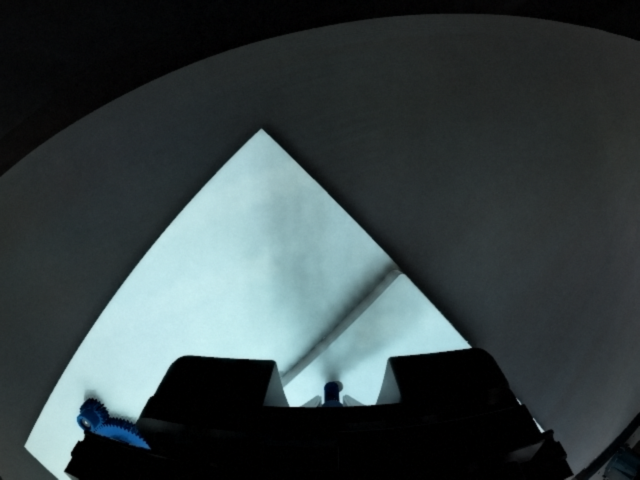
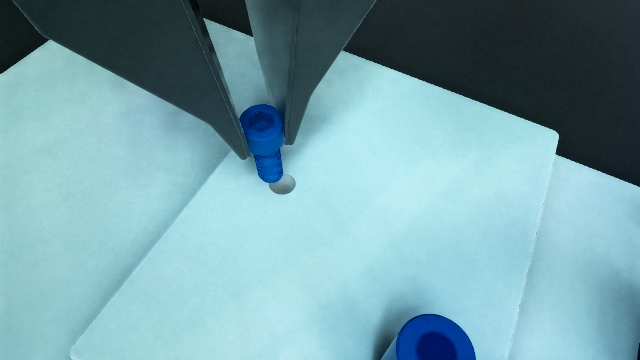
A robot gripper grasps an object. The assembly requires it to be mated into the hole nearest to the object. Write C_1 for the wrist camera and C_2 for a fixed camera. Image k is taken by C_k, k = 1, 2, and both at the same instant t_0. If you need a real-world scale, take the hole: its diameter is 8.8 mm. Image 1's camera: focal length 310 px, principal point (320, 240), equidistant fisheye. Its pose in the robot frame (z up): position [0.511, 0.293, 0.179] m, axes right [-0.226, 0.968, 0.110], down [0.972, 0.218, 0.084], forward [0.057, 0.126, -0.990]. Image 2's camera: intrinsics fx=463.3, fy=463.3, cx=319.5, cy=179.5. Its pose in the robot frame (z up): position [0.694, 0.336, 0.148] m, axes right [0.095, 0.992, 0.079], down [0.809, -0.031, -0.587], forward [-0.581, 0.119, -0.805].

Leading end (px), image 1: (331, 386)
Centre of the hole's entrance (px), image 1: (335, 387)
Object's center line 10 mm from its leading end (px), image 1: (331, 397)
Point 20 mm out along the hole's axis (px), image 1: (341, 405)
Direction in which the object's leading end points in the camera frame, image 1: [0.01, -0.16, 0.99]
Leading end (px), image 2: (270, 172)
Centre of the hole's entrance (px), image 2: (282, 183)
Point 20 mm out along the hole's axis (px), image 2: (282, 144)
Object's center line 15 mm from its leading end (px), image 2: (265, 147)
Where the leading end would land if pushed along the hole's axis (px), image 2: (270, 179)
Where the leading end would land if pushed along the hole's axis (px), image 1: (330, 383)
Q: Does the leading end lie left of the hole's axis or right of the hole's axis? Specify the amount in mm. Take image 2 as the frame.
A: 3.8 mm left
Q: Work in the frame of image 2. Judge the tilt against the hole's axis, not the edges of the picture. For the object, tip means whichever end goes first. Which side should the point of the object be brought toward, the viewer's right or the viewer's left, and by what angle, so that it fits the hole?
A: The viewer's left, 6°
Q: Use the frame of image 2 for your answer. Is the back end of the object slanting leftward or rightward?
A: It slants leftward.
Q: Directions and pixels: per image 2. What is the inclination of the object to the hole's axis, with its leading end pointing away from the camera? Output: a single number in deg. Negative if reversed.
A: 6
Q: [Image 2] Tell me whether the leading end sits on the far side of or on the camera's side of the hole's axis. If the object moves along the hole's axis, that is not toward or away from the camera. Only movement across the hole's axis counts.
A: Far side
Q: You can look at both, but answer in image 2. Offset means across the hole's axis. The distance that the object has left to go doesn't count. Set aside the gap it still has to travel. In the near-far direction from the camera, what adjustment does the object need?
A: Move it nearer the camera.
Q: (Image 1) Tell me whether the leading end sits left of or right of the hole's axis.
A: Left
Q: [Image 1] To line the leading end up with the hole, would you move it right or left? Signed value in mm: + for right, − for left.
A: 2.5
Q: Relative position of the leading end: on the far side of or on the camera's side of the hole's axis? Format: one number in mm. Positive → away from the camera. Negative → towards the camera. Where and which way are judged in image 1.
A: -3.3
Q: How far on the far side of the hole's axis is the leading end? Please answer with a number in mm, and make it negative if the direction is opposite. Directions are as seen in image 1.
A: -3.3
